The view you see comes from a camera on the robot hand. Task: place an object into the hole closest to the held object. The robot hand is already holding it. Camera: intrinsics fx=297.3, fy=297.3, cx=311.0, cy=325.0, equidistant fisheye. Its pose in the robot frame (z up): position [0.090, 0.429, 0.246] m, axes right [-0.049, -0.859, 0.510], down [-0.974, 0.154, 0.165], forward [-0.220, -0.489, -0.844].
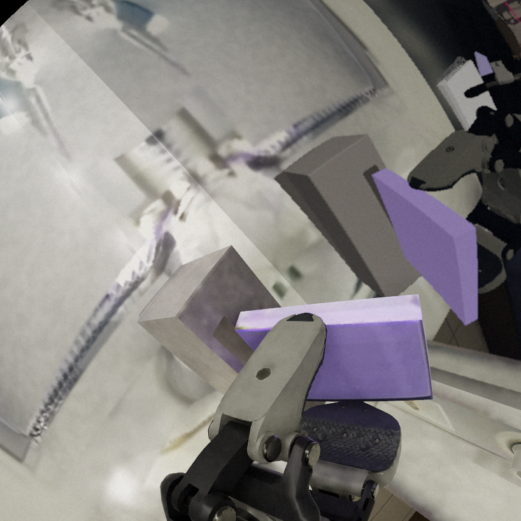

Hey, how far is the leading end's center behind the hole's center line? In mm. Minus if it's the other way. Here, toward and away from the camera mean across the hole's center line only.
0.5
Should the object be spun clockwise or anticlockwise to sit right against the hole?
clockwise
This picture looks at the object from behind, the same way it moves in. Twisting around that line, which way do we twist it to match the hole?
Clockwise.
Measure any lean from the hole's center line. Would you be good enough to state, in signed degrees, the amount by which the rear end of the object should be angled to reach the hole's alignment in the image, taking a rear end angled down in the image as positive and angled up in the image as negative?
+5°
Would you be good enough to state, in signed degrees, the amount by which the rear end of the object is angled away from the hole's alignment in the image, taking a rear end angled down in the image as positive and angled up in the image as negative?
-5°
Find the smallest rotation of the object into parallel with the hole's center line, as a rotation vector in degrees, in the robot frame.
[-13, -1, 1]
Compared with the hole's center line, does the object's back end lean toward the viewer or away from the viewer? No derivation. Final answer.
Away
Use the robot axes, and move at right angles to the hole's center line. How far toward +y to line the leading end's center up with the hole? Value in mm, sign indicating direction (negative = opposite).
1.4
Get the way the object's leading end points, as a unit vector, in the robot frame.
[-0.13, 0.58, -0.80]
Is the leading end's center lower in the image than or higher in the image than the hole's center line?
Higher
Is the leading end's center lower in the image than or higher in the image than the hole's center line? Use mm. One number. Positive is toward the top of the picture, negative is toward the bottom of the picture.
3.3
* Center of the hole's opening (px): (262,368)
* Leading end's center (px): (274,363)
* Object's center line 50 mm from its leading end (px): (366,360)
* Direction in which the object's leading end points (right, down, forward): [-0.90, 0.08, 0.43]
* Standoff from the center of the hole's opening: 8.5 mm
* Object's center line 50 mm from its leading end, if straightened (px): (357,368)
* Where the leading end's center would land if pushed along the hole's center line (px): (263,362)
